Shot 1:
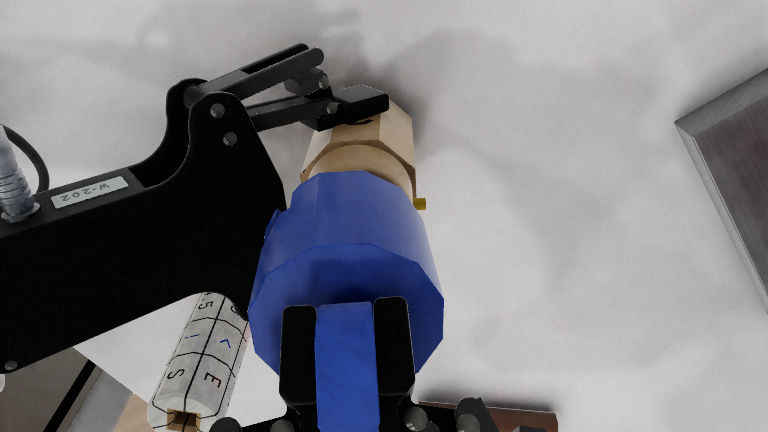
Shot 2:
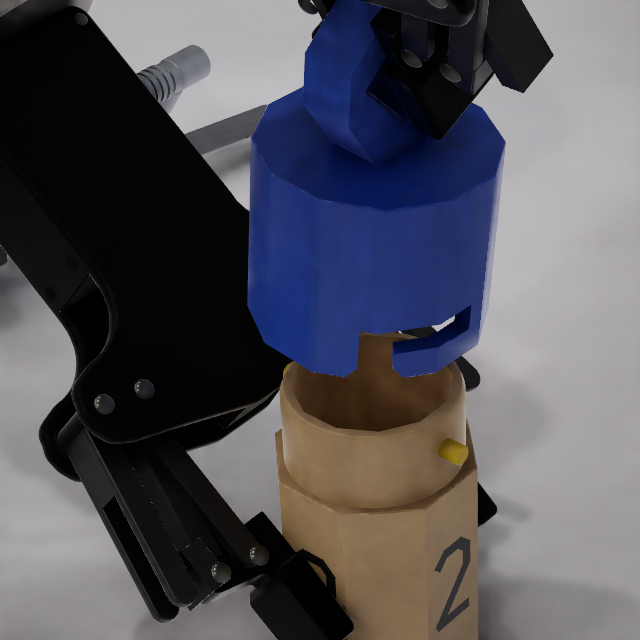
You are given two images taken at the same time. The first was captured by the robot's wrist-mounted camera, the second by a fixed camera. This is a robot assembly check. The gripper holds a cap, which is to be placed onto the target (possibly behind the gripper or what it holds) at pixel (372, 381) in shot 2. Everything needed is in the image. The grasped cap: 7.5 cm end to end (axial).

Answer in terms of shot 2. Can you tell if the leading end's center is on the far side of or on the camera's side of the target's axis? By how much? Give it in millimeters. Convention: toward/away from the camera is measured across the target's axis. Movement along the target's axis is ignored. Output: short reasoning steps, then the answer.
Shot 2: leading end at [368, 307], target at [372, 381]
Shot 1: leading end at [346, 240], target at [356, 218]
Let g be the gap along the axis, d the offset away from shot 2's camera, and s the offset to the right in shot 2
s ≈ -0.3 mm
In shot 2 it looks 15.1 mm out along the axis: 0.8 g + 0.6 d = 15.1
In shot 1 it looks 7.2 mm out along the axis: 0.52 g - 0.53 d - 0.67 s = 7.2
Solving: g = 16.6 mm, d = 3.1 mm
=> Far side, 3.1 mm
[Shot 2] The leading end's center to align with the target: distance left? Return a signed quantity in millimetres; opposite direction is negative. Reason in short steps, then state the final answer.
Leading end at [368, 307], target at [372, 381]
Gap along the axis ≈ 16.6 mm
Pushed straight on, it lands at [370, 372]
Its miss has a component of 1.3 px left
Scale that way ≈ 4.77 px/mm
Offset = 1.3 / 4.77 = 0.3 mm
=> -0.3
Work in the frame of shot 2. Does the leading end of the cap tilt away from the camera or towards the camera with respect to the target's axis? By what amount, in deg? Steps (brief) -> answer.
If it were straight, the cap would be seen about 55° from end-on
It's seen about 53° from end-on
Its rear end leans 55 - 53 = 2° towards the camera, so its leading end points away from the camera
=> Away, 2 degrees
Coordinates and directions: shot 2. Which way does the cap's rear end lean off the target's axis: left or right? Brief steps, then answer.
Leading end at [368, 307]
50 mm back along its center line: [381, 99]
If it were straight, that would be at [360, 95]
The difference has a component of 21.1 px right
At about 5.21 px/mm, that's 21.1 / 5.21 = 4.0 mm
Its rear end leans asin(4.0 / 50) = 5° that way, so its leading end points left
=> Right
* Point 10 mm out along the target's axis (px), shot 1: [355, 234]
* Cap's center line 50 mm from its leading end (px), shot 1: [348, 352]
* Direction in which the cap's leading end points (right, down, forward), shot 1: [-0.07, -0.48, 0.87]
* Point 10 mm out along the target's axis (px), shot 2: [370, 342]
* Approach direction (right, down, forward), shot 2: [0.04, 0.81, 0.58]
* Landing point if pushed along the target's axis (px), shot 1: [349, 213]
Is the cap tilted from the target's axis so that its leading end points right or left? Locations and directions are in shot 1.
Left
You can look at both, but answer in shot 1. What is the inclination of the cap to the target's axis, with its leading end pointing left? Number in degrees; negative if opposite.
4
